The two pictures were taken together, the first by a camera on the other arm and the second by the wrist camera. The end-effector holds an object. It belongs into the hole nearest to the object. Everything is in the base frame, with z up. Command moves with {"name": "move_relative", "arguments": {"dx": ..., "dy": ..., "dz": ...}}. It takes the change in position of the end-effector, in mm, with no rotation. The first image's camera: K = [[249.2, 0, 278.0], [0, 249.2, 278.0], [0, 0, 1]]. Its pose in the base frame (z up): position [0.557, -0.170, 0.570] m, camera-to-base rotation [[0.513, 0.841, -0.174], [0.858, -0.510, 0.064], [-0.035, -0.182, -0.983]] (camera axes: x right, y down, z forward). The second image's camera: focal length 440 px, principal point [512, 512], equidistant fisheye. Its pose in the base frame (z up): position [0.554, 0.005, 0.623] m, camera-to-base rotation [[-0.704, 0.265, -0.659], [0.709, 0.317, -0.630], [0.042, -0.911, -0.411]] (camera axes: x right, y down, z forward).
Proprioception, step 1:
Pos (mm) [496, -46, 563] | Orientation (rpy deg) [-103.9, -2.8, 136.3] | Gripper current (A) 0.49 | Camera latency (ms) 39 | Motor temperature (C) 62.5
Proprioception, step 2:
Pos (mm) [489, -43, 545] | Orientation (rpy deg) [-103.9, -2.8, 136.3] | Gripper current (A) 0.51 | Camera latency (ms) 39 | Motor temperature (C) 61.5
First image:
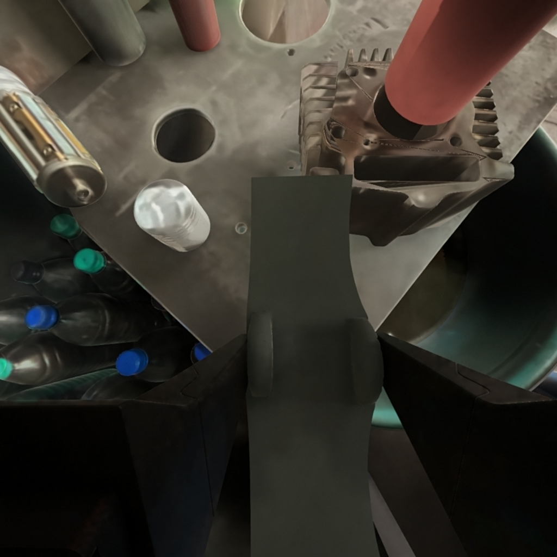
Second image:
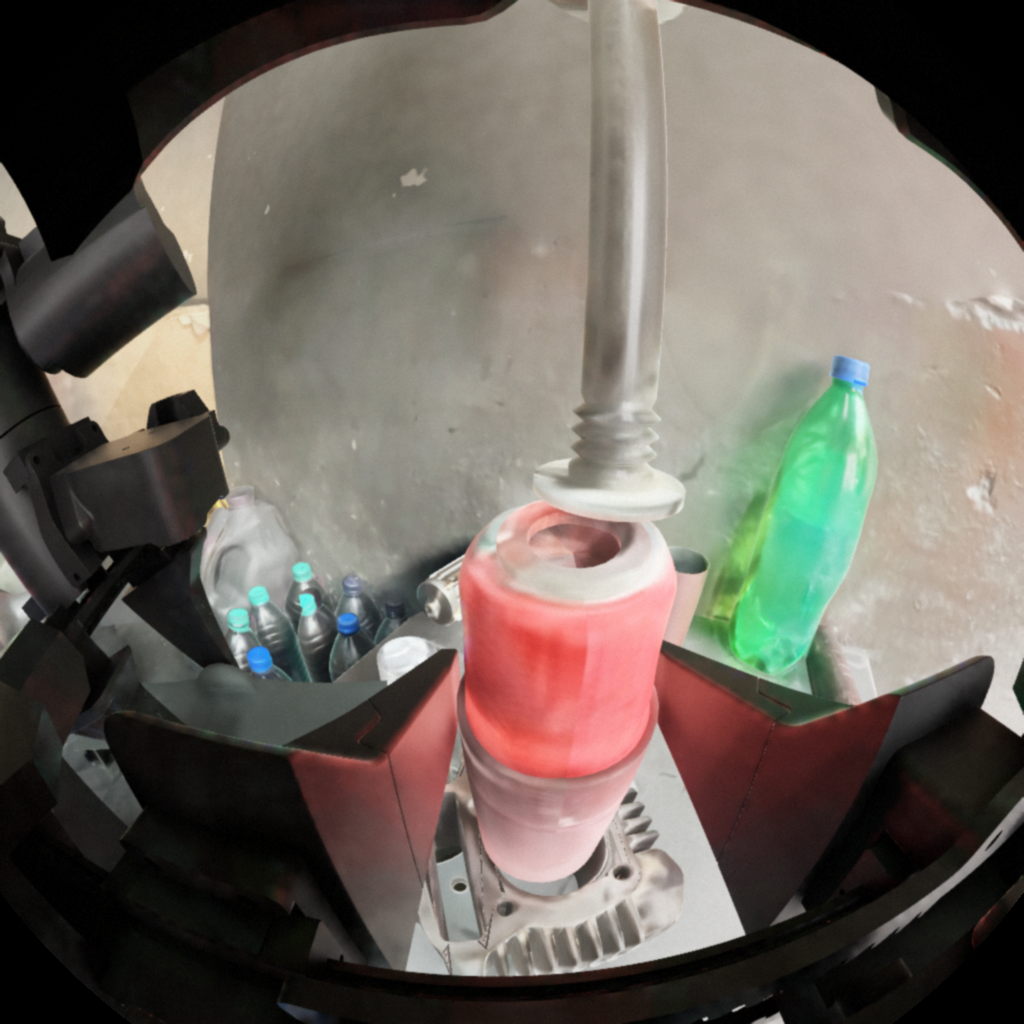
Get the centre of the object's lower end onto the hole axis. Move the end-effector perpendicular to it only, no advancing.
{"name": "move_relative", "arguments": {"dx": -4, "dy": 4, "dz": 0}}
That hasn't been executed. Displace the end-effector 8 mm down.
{"name": "move_relative", "arguments": {"dx": 0, "dy": 0, "dz": -8}}
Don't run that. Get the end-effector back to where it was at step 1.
{"name": "move_relative", "arguments": {"dx": 7, "dy": -3, "dz": 18}}
